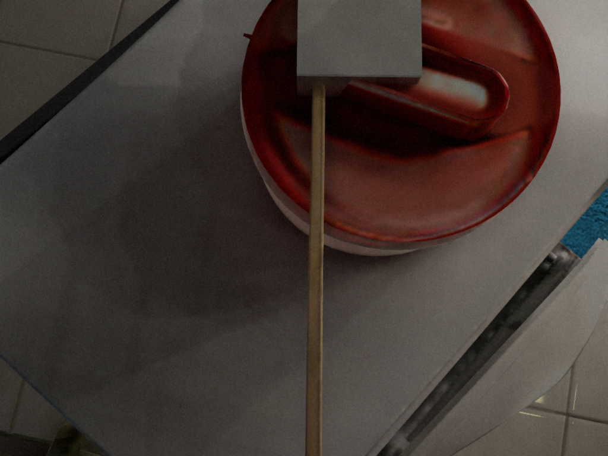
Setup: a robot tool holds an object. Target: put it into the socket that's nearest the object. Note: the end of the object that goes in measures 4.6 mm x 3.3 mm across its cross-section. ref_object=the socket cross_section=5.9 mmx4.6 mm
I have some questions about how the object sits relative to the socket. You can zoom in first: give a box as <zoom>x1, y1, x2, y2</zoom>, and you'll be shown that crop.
<zoom>240, 30, 380, 170</zoom>
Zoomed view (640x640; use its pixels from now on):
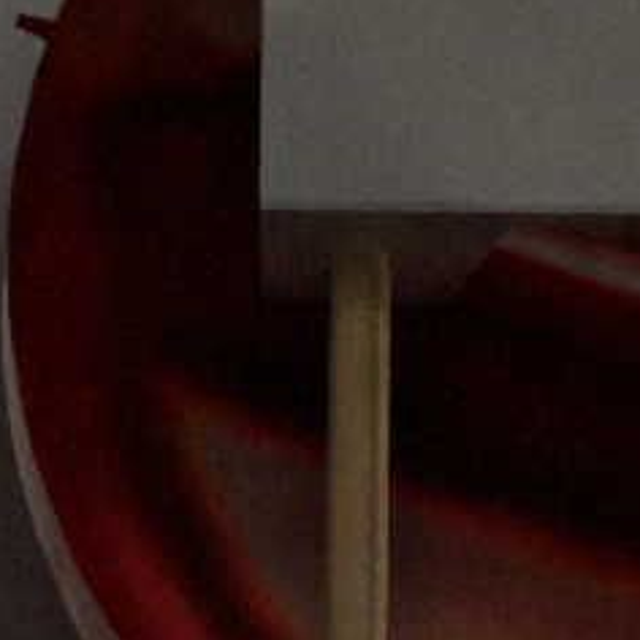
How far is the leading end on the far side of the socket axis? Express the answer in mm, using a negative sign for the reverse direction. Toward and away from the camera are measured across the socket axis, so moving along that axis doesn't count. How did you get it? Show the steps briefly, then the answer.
Leading end at [360, 263], socket at [355, 280]
Gap along the axis ≈ 1.2 mm
Pushed straight in, it lands at [360, 248]
Its miss has a component of 31.4 px toward the camera
Scale that way ≈ 4.96 px/mm
Offset = 31.4 / 4.96 = 6.3 mm
Answer: -6.3
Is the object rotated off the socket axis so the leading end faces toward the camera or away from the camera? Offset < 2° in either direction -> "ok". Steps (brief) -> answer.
If it were straight, the object would be seen about 68° from end-on
It's seen about 60° from end-on
Its tail end leans 68 - 60 = 8° toward the camera, so its leading end points away from the camera
Answer: Away
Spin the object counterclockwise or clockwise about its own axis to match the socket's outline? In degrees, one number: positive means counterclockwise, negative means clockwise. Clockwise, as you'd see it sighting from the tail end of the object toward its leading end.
-7
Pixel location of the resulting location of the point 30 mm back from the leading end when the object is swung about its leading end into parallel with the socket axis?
[356, 637]
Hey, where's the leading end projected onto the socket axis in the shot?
[355, 294]
